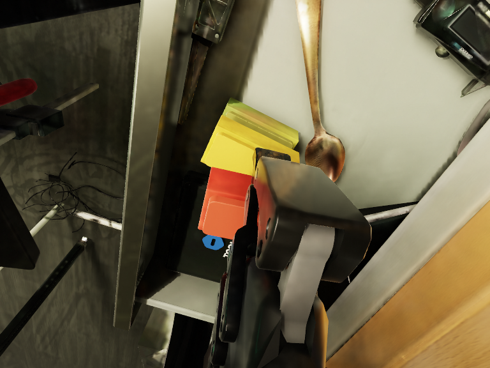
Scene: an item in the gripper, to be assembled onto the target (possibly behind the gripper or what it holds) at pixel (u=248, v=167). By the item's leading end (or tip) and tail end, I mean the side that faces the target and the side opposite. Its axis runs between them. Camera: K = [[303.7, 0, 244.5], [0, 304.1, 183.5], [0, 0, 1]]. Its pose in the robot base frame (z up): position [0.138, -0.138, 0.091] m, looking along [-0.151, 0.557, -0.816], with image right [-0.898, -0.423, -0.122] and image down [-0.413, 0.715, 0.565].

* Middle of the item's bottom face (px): x=259, y=198
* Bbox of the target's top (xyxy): [202, 132, 295, 198]
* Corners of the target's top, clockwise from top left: x=217, y=132, x=295, y=170, x=276, y=198, x=202, y=164
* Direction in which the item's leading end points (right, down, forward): [0.05, -0.66, 0.75]
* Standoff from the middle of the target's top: 35 mm
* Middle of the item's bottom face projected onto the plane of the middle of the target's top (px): x=263, y=167
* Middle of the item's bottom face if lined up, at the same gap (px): x=241, y=197
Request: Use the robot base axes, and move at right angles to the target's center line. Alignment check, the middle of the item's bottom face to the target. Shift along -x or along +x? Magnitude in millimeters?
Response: 9 mm +x
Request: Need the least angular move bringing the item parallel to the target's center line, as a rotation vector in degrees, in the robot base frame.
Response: [4, 7, 0]
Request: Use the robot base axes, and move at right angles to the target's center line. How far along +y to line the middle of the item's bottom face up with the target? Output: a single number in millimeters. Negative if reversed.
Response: 5
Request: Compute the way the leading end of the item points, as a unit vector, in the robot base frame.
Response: [0.11, -0.07, -0.99]
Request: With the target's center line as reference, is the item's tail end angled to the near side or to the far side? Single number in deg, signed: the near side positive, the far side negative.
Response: -6
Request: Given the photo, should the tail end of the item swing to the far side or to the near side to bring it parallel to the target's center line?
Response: Near side
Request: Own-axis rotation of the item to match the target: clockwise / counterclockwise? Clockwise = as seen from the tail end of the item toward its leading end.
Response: Clockwise
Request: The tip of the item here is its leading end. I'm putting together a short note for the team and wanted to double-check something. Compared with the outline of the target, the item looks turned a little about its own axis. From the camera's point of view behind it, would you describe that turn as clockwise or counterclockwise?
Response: Counterclockwise
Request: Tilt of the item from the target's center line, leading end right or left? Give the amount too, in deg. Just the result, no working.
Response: 5 degrees left
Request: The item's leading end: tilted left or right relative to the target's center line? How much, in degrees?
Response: 5 degrees left
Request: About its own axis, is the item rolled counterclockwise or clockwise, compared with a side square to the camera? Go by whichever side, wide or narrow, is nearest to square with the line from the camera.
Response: Clockwise
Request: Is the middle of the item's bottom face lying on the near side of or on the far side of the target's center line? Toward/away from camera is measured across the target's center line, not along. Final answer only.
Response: Near side
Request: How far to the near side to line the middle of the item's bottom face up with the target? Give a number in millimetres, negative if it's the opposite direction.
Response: -2
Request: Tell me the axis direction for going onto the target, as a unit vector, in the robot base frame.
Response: [0.00, 0.00, -1.00]
